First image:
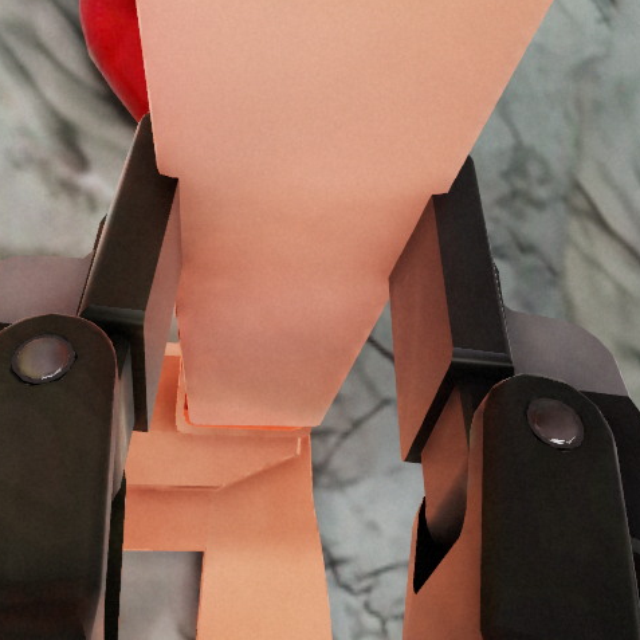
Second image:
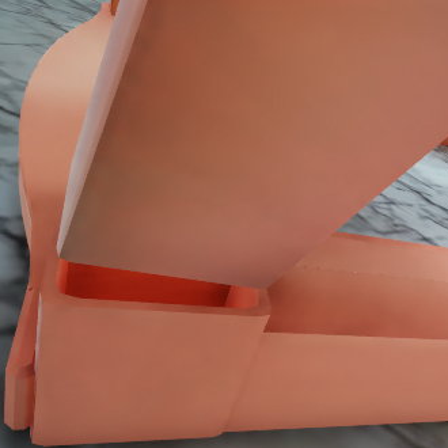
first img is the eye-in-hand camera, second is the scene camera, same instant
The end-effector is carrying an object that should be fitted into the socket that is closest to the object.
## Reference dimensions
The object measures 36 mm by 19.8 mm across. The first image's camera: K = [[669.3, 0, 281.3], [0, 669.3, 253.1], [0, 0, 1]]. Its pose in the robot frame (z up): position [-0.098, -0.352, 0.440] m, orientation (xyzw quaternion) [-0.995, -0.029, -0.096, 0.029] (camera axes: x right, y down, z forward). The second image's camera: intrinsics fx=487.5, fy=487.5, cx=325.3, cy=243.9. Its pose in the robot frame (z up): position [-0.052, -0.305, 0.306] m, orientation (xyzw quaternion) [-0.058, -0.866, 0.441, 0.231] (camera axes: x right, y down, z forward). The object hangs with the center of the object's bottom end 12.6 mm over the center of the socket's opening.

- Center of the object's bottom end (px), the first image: (256, 389)
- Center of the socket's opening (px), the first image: (247, 394)
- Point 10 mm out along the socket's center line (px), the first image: (252, 400)
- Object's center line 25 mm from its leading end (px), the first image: (261, 359)
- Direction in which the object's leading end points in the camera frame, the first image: [-0.09, 0.47, 0.88]
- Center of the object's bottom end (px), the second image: (176, 226)
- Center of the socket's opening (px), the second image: (165, 268)
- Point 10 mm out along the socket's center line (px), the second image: (174, 227)
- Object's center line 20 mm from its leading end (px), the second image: (219, 163)
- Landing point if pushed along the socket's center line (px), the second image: (164, 279)
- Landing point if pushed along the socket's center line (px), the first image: (249, 383)
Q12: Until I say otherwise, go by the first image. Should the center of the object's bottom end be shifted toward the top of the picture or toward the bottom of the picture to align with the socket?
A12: Down
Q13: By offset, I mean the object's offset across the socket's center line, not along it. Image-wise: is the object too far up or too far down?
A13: Too far up
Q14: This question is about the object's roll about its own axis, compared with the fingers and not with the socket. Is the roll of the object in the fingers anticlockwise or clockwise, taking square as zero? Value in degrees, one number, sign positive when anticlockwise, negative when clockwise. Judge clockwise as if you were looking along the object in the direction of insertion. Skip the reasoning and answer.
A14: 6
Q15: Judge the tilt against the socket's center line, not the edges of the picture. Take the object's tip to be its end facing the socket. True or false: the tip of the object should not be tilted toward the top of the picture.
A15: False
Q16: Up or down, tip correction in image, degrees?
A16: Up 25°
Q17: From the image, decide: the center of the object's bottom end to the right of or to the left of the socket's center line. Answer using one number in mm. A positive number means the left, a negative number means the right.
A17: -0.6
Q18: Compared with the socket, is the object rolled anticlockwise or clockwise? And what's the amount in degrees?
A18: Anticlockwise, 1 degree
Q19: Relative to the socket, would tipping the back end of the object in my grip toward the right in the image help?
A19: Yes
